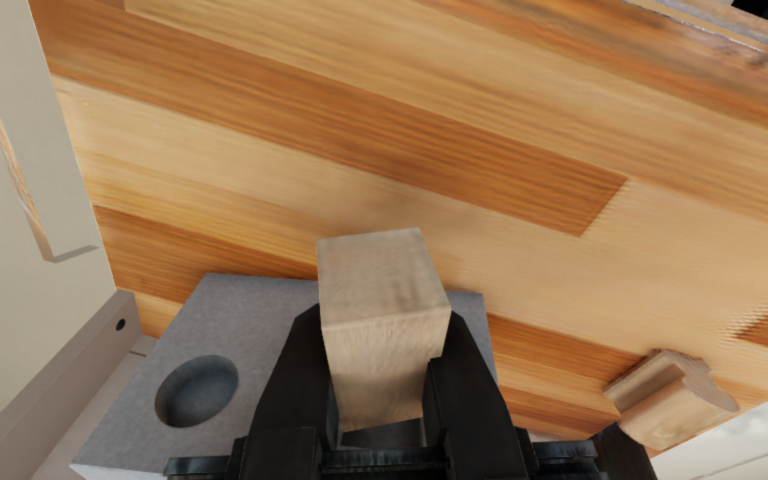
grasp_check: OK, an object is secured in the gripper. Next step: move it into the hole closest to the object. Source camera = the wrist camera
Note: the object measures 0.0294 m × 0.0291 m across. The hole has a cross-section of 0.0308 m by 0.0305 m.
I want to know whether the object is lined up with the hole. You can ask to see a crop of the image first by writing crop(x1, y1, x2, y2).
crop(220, 130, 570, 480)
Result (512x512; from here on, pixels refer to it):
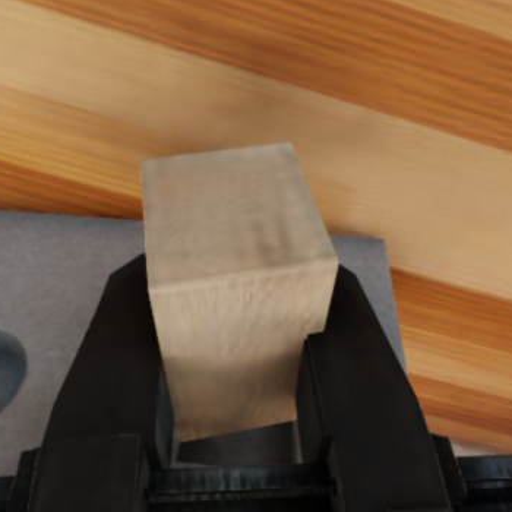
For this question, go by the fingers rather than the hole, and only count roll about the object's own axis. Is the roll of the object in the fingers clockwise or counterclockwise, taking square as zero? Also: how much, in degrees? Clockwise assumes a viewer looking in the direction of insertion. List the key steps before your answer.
Across its leading end, its midline runs from (173, 380) to (288, 360)
Square in the fingers, that would run from (173, 372) to (289, 368)
So it's rolled about 8° counterclockwise
Final answer: Counterclockwise, 8°
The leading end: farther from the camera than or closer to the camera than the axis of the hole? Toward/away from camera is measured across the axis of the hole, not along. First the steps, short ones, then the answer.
Leading end at (231, 370), hole at (238, 404)
Gap along the axis ≈ 12.5 mm
Pushed straight in, it lands at (231, 396)
Its miss has a component of 7.7 px farther from the camera
Scale that way ≈ 3.73 px/mm
Offset = 7.7 / 3.73 = 2.1 mm
Final answer: Farther
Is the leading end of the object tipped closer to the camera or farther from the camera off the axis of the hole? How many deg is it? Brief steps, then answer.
If it were straight, the object would be seen about 30° from end-on
It's seen about 25° from end-on
Its back end leans 30 - 25 = 5° closer to the camera, so its leading end points farther from the camera
Final answer: Farther, 5°
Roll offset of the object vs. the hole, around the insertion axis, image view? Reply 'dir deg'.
ccw 16
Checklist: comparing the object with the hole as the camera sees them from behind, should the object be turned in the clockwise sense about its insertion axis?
Yes
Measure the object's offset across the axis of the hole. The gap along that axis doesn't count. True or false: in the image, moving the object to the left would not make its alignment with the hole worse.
False
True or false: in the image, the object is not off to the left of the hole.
False
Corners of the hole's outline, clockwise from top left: (190, 346), (297, 355), (296, 474), (168, 460)
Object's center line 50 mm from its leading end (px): (230, 245)
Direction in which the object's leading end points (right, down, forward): [-0.01, 0.73, 0.68]
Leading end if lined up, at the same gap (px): (238, 378)
